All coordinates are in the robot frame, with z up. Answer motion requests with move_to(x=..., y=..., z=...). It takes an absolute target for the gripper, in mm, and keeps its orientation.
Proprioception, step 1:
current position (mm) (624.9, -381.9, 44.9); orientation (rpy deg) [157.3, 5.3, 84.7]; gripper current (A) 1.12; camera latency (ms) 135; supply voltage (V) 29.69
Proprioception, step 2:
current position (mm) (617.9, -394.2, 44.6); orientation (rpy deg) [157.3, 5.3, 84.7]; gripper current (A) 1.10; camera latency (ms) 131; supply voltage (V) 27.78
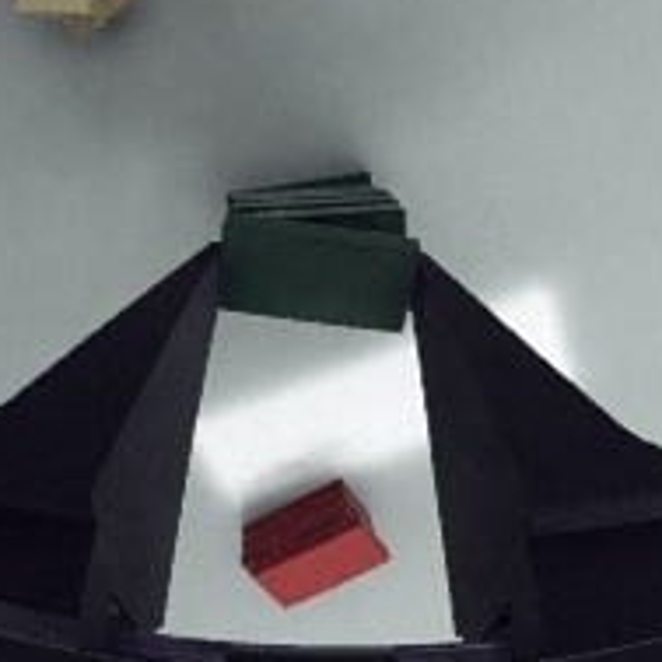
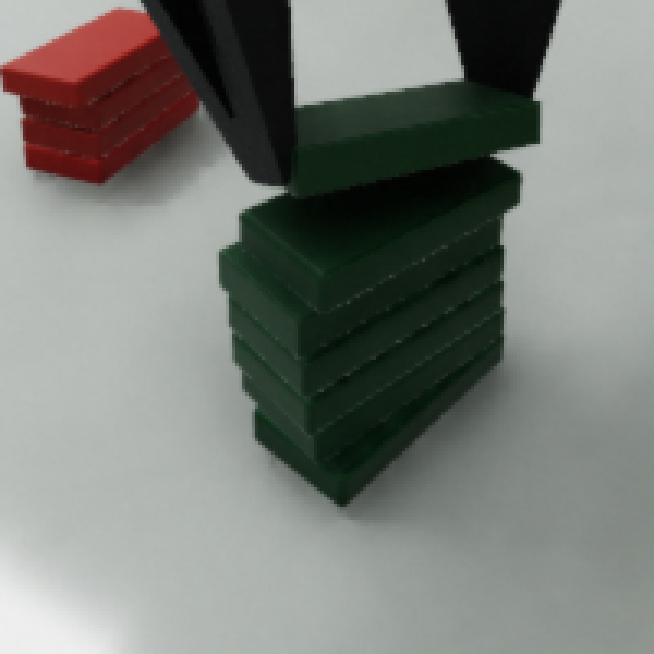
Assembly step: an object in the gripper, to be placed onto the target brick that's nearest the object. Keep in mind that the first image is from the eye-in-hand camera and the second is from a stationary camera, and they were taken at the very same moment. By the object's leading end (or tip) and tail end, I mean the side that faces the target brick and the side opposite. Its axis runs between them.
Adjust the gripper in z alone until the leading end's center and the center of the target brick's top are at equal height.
move_to(x=617.9, y=-394.2, z=37.5)
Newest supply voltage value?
27.78 V
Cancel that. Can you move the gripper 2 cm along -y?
move_to(x=617.9, y=-414.2, z=44.6)
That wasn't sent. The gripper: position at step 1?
(624.9, -381.9, 44.9)
